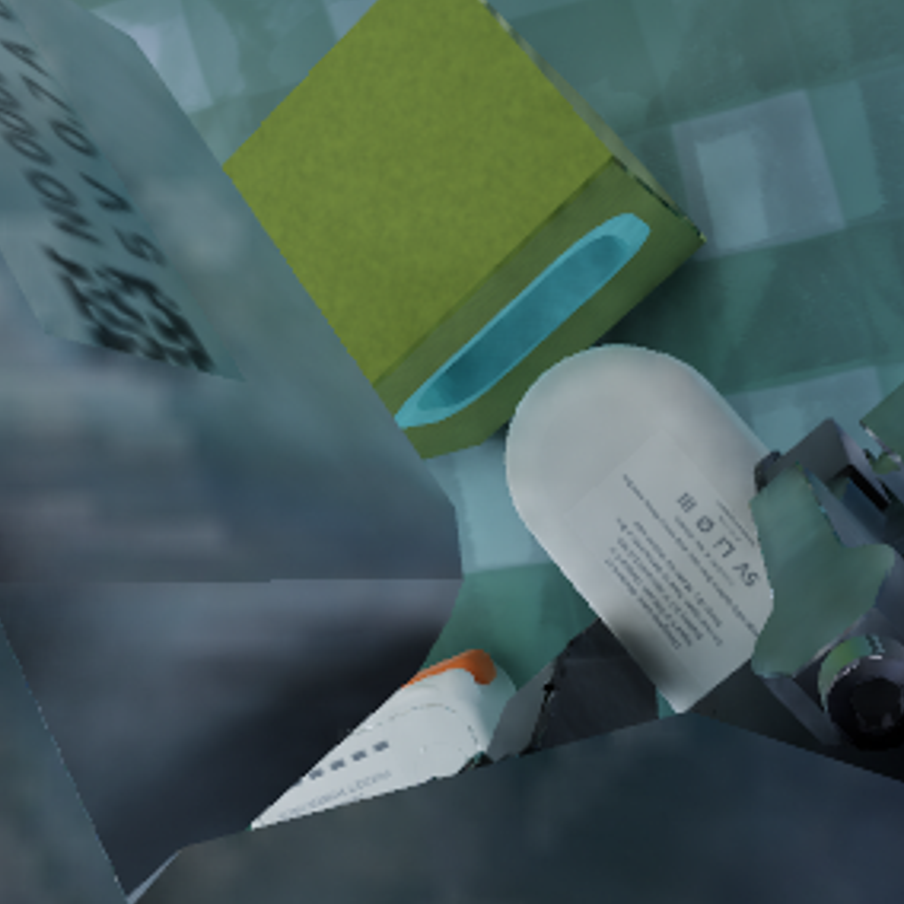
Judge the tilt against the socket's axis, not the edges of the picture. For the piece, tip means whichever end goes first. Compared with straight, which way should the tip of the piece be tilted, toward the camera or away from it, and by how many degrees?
Toward the camera, 5°

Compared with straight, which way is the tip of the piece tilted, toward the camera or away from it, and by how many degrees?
Away from the camera, 5°

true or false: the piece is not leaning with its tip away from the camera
false

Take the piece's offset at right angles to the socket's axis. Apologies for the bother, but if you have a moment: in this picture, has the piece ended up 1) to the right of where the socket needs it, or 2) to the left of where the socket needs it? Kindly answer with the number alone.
2

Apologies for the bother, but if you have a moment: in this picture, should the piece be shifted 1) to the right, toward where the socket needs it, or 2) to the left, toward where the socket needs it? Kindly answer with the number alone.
1
